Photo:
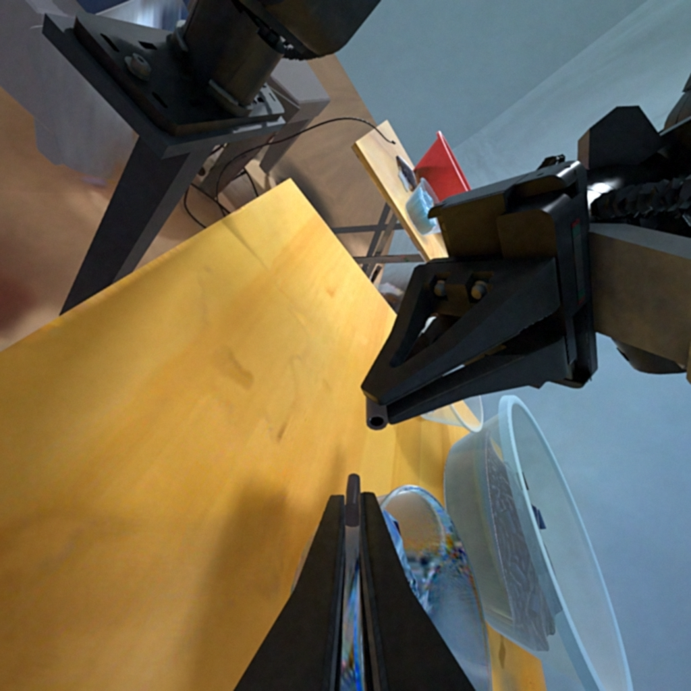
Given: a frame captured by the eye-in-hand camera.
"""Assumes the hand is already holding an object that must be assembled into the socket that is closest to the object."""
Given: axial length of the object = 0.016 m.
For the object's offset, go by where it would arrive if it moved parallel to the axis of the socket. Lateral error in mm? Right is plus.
-8.5 mm

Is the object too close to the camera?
No.

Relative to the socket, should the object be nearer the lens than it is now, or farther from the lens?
Nearer

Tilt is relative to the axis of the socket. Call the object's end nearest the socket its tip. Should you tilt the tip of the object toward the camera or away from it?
toward

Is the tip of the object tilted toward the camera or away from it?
away
